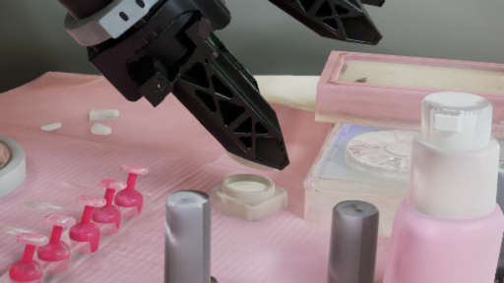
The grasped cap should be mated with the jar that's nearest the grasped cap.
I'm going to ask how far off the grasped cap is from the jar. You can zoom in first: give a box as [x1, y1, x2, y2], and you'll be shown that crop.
[190, 110, 300, 220]
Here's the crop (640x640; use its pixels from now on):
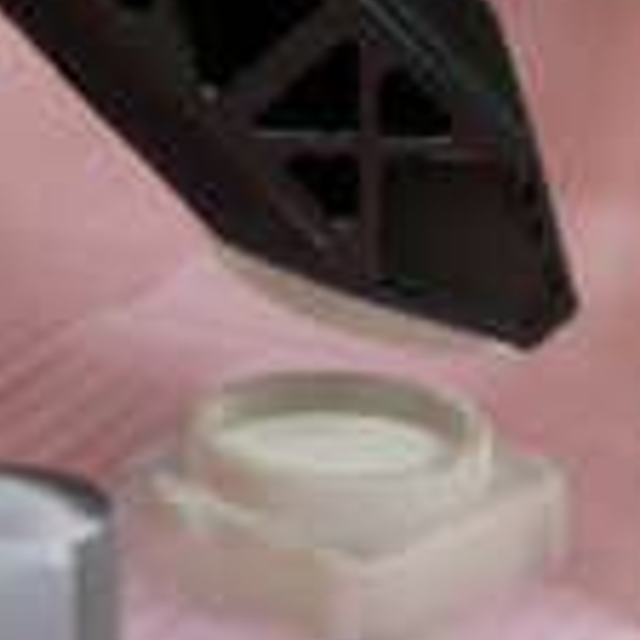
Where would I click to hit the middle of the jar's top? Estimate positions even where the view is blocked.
(341, 422)
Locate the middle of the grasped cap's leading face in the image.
(372, 271)
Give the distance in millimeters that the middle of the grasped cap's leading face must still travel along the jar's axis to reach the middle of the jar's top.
10 mm
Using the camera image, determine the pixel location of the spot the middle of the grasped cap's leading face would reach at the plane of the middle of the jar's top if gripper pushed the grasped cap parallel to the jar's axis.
(368, 386)
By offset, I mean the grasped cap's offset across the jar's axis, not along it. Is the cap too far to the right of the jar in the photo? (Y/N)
Y
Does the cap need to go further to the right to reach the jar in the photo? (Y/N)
N
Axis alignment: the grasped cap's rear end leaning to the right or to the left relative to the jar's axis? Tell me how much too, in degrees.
13° right
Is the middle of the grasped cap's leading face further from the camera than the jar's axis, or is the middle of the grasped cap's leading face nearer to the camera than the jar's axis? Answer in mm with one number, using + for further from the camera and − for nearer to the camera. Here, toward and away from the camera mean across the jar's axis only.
8
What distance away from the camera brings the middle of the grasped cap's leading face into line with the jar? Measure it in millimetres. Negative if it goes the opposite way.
-8
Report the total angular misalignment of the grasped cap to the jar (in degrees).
13
